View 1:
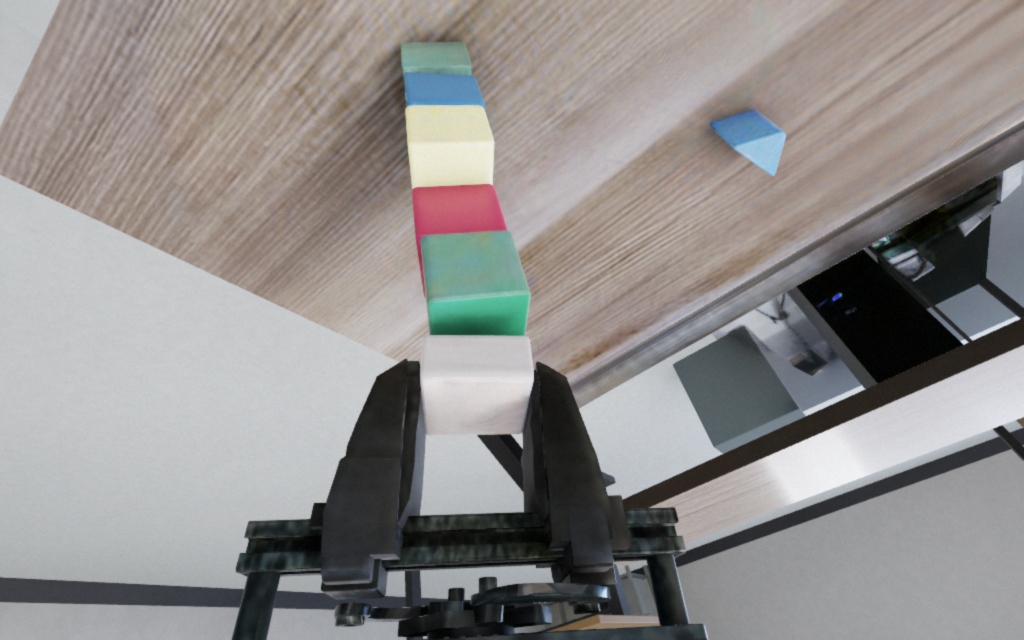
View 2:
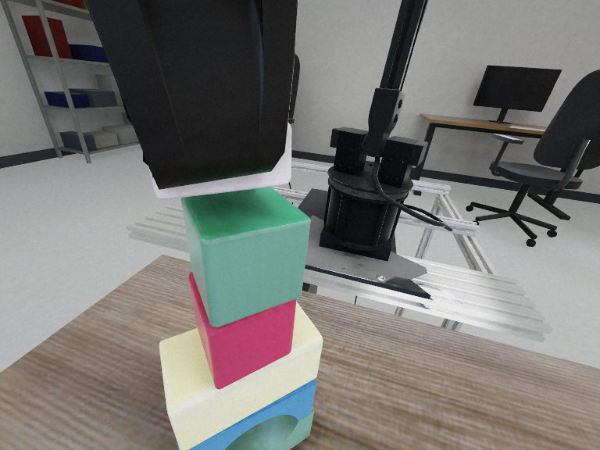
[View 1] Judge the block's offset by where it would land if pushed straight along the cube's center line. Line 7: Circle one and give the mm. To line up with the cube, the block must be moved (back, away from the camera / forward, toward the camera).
Forward, toward the camera, 6 mm

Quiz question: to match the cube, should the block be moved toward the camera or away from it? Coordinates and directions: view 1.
Toward it

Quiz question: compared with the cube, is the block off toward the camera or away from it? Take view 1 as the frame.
Away from it

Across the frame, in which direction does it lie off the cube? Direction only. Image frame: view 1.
left

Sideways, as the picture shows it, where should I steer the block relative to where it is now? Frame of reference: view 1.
Further right

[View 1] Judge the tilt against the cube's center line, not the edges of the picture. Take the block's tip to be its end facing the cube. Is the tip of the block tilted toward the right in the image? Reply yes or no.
yes

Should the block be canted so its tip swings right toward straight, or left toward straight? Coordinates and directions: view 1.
Left

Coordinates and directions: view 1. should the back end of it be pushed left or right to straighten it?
right
